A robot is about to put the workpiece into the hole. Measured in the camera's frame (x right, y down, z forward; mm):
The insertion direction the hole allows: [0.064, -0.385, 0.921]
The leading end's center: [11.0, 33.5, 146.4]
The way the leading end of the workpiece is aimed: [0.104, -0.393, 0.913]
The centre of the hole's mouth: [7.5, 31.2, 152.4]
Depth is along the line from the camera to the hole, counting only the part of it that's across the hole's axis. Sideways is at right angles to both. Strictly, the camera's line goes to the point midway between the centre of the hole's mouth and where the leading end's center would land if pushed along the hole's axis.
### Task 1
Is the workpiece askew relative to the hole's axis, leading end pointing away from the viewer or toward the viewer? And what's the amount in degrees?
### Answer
1° toward

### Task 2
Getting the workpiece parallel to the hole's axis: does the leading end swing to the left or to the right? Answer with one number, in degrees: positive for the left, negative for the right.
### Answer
2

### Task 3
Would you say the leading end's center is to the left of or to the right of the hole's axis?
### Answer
Right
